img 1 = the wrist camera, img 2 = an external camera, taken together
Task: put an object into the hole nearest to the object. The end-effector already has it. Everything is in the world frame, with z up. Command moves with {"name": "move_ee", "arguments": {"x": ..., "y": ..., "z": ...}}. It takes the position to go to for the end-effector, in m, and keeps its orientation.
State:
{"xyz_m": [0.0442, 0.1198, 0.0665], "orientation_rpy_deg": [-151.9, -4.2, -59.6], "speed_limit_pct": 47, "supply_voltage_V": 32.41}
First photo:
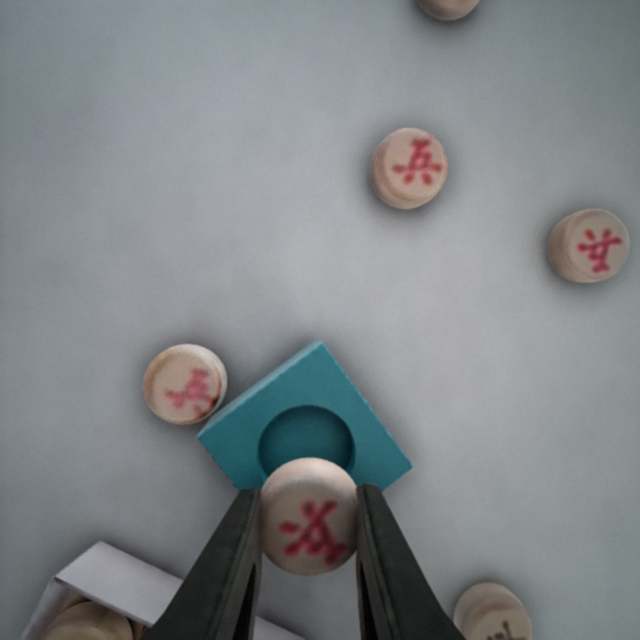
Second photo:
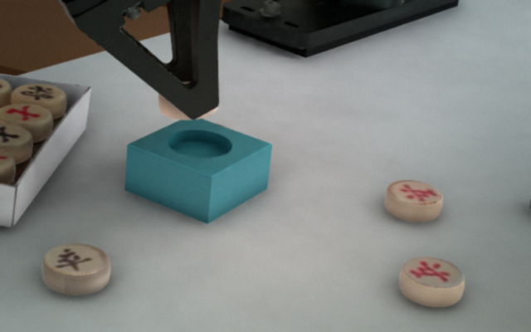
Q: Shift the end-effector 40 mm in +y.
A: {"name": "move_ee", "arguments": {"x": 0.0442, "y": 0.1598, "z": 0.0665}}

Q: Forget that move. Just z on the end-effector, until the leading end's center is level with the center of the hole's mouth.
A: {"name": "move_ee", "arguments": {"x": 0.0442, "y": 0.1198, "z": 0.0500}}

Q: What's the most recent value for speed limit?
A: 47%
